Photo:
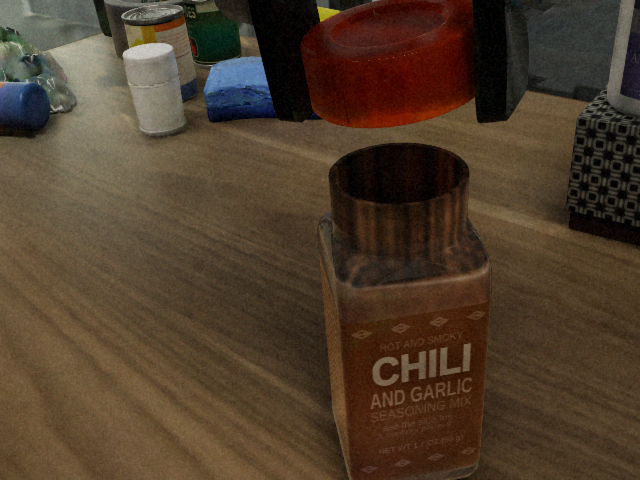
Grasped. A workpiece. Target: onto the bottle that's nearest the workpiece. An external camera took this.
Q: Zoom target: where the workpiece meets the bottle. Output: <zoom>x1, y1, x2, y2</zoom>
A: <zoom>250, 0, 540, 290</zoom>
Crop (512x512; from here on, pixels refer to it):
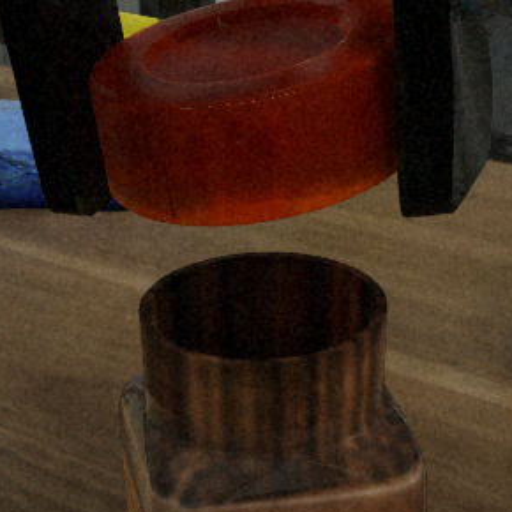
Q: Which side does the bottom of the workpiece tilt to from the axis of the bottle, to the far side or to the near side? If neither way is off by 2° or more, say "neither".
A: Far side
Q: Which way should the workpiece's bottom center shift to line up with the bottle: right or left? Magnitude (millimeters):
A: 1 mm left
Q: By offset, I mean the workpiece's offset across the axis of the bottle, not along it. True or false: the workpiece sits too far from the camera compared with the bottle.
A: True
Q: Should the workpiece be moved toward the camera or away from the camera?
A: toward the camera
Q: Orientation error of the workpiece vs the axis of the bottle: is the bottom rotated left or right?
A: Right
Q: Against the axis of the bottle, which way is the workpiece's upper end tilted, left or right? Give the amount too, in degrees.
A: 7° left
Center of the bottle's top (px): [261, 303]
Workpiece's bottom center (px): [262, 153]
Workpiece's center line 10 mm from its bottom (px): [251, 85]
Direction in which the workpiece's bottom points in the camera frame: [0.21, 0.81, 0.55]
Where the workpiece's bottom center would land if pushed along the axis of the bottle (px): [264, 298]
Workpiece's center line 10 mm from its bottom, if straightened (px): [261, 83]
